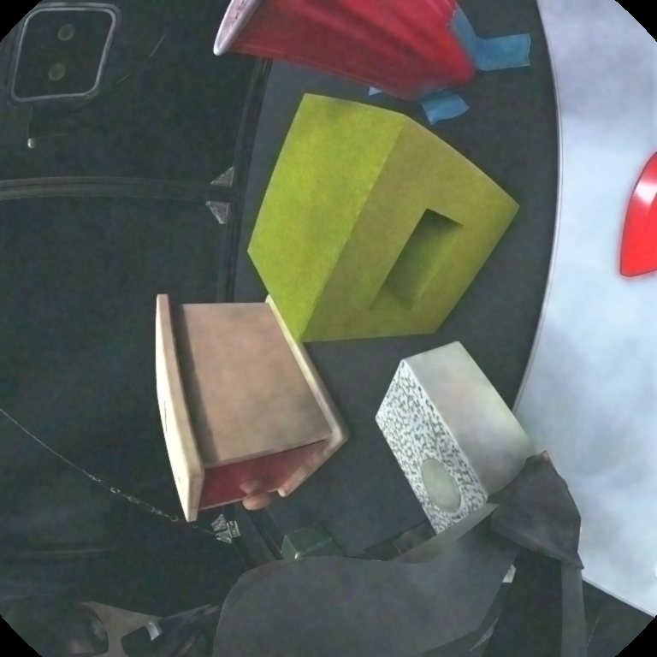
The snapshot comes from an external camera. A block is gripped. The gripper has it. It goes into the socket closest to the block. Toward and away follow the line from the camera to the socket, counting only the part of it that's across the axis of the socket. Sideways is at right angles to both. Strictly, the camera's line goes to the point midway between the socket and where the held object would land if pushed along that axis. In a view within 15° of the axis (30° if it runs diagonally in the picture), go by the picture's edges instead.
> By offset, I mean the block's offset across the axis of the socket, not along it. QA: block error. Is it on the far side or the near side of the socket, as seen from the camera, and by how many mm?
Far side, 13.6 mm
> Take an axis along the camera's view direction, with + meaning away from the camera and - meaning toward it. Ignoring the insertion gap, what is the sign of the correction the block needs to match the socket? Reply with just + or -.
-
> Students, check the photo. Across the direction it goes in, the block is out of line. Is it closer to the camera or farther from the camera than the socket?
Farther
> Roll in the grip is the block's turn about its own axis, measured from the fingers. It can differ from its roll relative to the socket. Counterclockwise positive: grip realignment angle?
-10°
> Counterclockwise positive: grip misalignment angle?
+10°
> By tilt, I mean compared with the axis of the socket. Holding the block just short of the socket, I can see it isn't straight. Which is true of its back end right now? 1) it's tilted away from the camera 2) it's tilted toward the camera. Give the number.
2
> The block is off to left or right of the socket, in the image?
Left
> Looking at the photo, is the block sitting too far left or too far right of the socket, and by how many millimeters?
Too far left, 27.2 mm
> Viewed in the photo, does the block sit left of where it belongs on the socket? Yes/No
Yes
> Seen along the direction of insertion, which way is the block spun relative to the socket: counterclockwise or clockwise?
It's spun counterclockwise.
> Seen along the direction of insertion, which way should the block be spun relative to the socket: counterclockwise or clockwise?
It should be spun clockwise.
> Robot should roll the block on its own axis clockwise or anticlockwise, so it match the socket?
clockwise
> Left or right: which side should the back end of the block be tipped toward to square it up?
Right
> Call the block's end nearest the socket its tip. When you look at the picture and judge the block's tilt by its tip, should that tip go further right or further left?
The tip should go further left.
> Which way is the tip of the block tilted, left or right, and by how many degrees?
Right, 3 degrees
